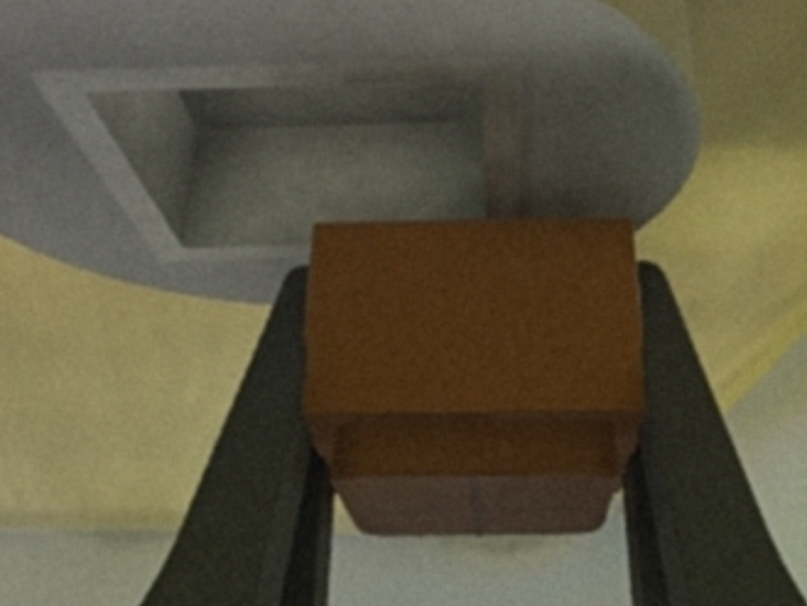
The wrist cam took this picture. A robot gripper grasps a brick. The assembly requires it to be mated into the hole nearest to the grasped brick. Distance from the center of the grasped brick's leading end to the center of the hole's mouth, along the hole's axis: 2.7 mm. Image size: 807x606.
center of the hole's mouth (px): (312,175)
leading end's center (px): (477,284)
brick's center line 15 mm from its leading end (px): (477,417)
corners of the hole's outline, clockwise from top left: (83,92), (481,80), (487,239), (183,248)
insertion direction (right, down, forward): [-0.03, -0.87, 0.49]
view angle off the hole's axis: 63 degrees
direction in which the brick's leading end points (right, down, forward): [-0.01, -0.86, 0.52]
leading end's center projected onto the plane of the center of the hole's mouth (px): (476,261)
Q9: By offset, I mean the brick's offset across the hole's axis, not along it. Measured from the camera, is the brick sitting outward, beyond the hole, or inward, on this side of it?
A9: Outward
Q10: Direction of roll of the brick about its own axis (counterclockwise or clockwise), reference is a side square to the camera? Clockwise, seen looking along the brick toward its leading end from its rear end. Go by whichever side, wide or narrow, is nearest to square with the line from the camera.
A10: counterclockwise
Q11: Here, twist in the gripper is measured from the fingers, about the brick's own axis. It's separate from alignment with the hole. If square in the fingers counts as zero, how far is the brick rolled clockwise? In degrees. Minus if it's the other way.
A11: -1
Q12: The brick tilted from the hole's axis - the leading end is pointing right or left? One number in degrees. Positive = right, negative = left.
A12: 1
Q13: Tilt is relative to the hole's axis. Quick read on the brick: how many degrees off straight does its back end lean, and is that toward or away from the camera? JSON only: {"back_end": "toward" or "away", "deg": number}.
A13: {"back_end": "toward", "deg": 2}
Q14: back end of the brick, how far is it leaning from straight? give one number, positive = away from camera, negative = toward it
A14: -2°
